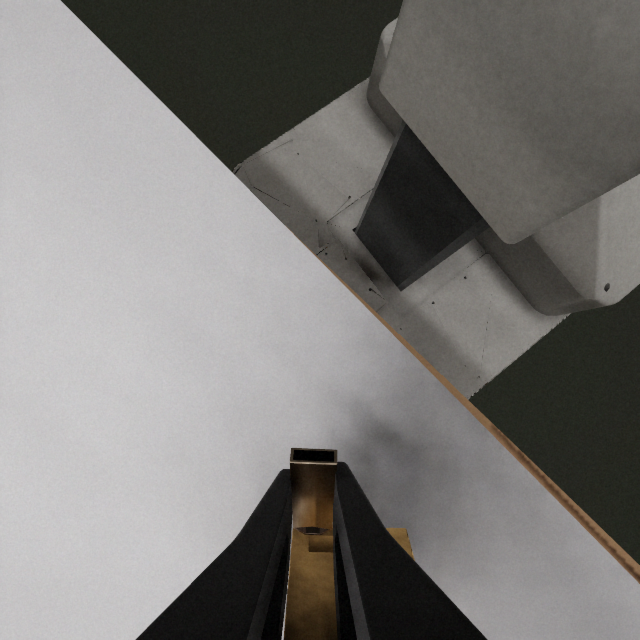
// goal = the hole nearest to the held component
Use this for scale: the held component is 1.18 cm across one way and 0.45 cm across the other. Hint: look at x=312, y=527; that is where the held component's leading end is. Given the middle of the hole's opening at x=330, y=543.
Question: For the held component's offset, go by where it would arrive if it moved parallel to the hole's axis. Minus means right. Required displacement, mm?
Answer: -5.6 mm

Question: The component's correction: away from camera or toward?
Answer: Toward the camera.

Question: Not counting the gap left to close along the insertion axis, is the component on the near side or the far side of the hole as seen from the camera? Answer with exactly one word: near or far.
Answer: far

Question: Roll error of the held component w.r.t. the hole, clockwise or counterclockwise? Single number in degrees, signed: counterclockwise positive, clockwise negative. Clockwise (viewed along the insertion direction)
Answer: -2

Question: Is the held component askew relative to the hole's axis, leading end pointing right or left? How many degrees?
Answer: 0 degrees

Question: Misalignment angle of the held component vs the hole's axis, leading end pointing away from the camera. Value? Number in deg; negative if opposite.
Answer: +19

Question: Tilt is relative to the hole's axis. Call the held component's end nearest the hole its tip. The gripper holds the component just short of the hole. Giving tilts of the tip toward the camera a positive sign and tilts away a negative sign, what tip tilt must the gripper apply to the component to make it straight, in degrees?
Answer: +19°
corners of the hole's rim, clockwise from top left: x=308, y=535, x=351, y=536, x=353, y=552, x=308, y=552
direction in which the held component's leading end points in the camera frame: [-0.02, 0.81, 0.59]
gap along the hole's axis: 2.4 mm
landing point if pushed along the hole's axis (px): x=312, y=534
